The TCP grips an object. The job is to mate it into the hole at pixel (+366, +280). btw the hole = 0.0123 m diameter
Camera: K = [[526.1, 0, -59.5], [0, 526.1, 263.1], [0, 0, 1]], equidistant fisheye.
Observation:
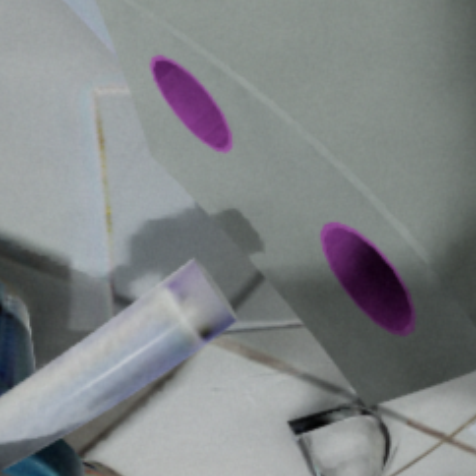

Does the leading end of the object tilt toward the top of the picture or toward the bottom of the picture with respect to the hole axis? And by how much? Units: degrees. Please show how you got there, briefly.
Leading end at (216, 288)
20 mm back along its center line: (67, 393)
If it were straight, that would be at (61, 408)
The difference has a component of 13.0 px toward the top of the picture
At about 9.09 px/mm, that's 13.0 / 9.09 = 1.4 mm
Its back end leans asin(1.4 / 20) = 4° that way, so its leading end points toward the bottom of the picture
Answer: 4 degrees down

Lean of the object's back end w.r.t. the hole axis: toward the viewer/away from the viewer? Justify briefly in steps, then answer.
If it were straight, the object would be seen about 80° from end-on
It's seen about 95° from end-on
Its back end leans 95 - 80 = 15° away from the viewer, so its leading end points toward the viewer
Answer: Away

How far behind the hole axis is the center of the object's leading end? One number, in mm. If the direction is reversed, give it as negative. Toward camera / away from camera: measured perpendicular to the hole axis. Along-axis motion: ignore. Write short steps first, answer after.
Leading end at (216, 288), hole at (366, 280)
Gap along the axis ≈ 12.0 mm
Pushed straight in, it lands at (298, 215)
Its miss has a component of 12.0 px away from the viewer
Scale that way ≈ 3.65 px/mm
Offset = 12.0 / 3.65 = 3.3 mm
Answer: 3.3

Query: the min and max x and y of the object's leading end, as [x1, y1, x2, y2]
[194, 257, 238, 320]

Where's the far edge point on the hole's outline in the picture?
(347, 291)

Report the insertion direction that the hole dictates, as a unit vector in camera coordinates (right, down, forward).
[0.76, -0.62, -0.21]

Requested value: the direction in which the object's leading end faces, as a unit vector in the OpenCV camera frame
[0.66, -0.60, -0.45]

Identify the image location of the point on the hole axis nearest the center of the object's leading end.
(279, 362)
